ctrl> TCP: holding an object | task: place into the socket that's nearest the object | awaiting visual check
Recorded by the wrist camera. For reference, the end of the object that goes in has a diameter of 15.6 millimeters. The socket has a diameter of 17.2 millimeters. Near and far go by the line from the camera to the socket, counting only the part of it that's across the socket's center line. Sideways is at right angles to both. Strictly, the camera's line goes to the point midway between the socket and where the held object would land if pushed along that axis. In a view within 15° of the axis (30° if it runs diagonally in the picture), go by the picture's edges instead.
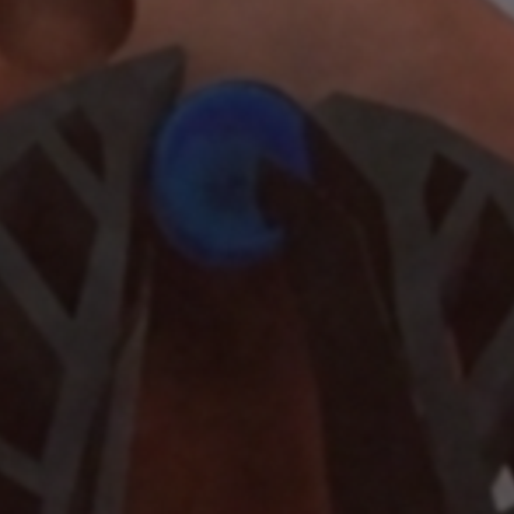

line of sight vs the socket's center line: 18 degrees
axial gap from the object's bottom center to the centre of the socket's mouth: 0.23 cm
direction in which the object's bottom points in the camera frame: [-0.19, 0.33, 0.92]
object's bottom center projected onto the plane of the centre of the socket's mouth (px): (211, 220)
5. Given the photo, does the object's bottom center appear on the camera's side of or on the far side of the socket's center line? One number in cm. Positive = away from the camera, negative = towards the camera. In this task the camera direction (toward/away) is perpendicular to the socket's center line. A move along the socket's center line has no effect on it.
-0.84
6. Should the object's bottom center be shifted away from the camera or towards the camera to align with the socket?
away
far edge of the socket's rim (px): (277, 88)
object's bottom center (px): (214, 215)
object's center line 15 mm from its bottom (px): (233, 177)
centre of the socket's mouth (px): (244, 154)
